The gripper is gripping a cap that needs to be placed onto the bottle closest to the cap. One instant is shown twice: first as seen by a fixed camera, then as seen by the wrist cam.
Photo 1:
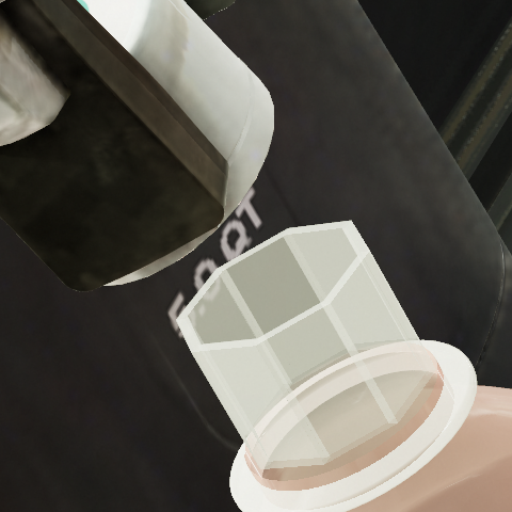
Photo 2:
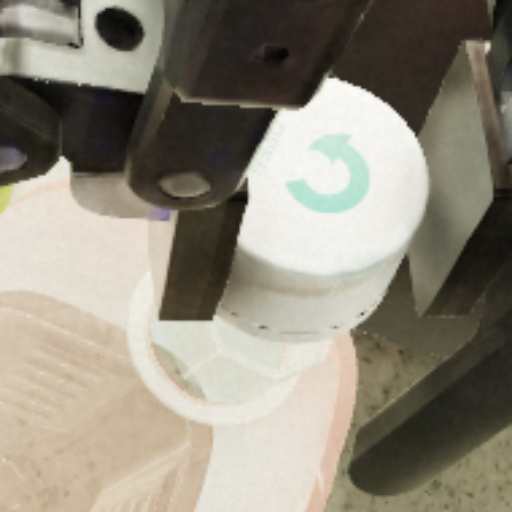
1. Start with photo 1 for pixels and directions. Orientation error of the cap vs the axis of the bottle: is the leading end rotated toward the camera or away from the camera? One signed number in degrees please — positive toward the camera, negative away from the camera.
-10.2

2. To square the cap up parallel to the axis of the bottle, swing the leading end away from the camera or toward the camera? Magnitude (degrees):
Toward, 10.2°

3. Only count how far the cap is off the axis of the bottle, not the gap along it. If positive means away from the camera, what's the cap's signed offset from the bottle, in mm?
-4.2 mm

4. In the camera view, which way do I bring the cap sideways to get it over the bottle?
To the right

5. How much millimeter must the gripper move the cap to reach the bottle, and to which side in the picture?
4.5 mm to the right

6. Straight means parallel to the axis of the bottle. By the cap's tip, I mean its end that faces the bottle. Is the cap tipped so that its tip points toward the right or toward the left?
Its tip points toward the right.

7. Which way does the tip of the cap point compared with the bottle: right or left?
Right
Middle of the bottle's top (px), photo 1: (272, 284)
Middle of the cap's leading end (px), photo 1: (165, 177)
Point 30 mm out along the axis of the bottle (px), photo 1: (151, 74)
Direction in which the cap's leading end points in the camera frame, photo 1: [0.54, 0.61, 0.58]
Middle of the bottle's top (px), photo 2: (271, 302)
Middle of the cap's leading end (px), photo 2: (287, 245)
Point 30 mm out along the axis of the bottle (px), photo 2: (354, 243)
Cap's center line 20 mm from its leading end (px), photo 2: (311, 179)
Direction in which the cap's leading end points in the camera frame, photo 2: [-0.02, 0.32, 0.95]
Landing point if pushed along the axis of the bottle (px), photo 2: (237, 285)
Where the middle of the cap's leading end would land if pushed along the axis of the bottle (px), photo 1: (246, 317)

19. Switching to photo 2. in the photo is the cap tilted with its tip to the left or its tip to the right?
right

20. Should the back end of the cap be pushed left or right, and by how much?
Right, 13.9°
